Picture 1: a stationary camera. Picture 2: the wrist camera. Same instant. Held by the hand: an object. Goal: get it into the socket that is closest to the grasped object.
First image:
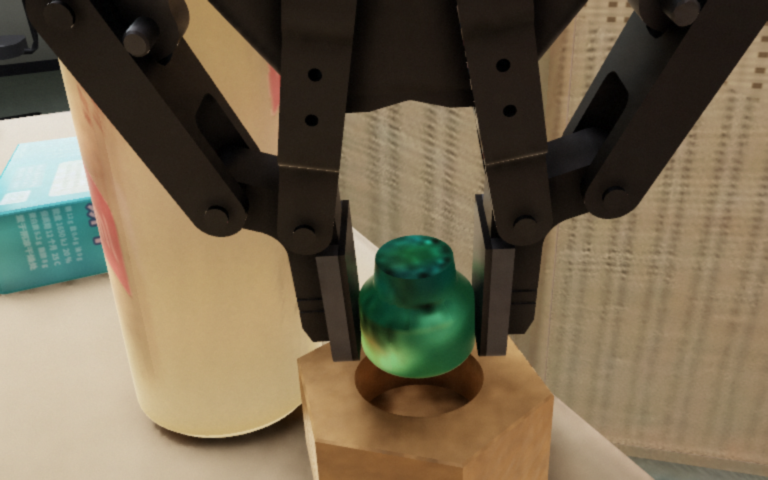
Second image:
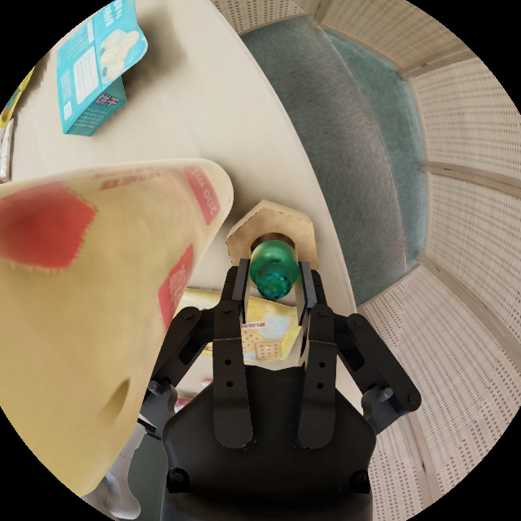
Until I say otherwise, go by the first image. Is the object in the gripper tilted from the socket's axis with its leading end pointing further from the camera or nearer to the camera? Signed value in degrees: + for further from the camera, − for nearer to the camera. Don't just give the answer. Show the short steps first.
Leading end at (418, 339)
20 mm back along its center line: (415, 281)
If it were straight, that would be at (416, 276)
The difference has a component of 5.0 px nearer to the camera
At about 1.78 px/mm, that's 5.0 / 1.78 = 2.8 mm
Its tail end leans asin(2.8 / 20) = 8° that way, so its leading end points further from the camera
Answer: 8
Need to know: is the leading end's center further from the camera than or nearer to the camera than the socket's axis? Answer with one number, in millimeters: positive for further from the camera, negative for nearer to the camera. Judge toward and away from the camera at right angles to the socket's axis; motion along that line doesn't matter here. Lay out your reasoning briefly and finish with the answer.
The first image: leading end at (418, 339), socket at (418, 374)
The second image: leading end at (274, 259), socket at (273, 255)
Let g be the gap along the axis, d the offset away from the first image's camera, and s the offset to the right in the first image
s ≈ 0.1 mm
In the first image it looks 9.6 mm out along the axis: 0.81 g + 0.59 d = 9.6
In the second image it looks 2.7 mm out along the axis: 0.42 g - 0.9 d + 0.13 s = 2.7
Solving: g = 10.5 mm, d = 1.9 mm
Answer: 1.9
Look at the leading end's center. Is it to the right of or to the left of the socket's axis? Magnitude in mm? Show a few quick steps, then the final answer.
Leading end at (418, 339), socket at (418, 374)
Gap along the axis ≈ 10.4 mm
Pushed straight in, it lands at (419, 370)
Its miss has a component of 0.4 px to the right
Scale that way ≈ 3.53 px/mm
Offset = 0.4 / 3.53 = 0.1 mm
Answer: 0.1 mm right
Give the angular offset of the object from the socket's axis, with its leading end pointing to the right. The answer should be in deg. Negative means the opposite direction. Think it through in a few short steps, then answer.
Leading end at (418, 339)
20 mm back along its center line: (415, 281)
If it were straight, that would be at (416, 276)
The difference has a component of 2.0 px to the left
At about 3.79 px/mm, that's 2.0 / 3.79 = 0.5 mm
Its tail end leans asin(0.5 / 20) = 1° that way, so its leading end points to the right
Answer: 1
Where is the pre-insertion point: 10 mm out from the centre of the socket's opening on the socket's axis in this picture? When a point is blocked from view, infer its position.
(418, 344)
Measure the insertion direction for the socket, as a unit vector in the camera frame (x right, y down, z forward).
[0.04, 0.91, 0.42]
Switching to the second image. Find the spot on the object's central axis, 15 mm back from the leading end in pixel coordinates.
(274, 272)
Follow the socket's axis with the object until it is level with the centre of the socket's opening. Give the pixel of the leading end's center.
(273, 253)
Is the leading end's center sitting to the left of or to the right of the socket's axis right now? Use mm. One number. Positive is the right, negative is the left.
0.4
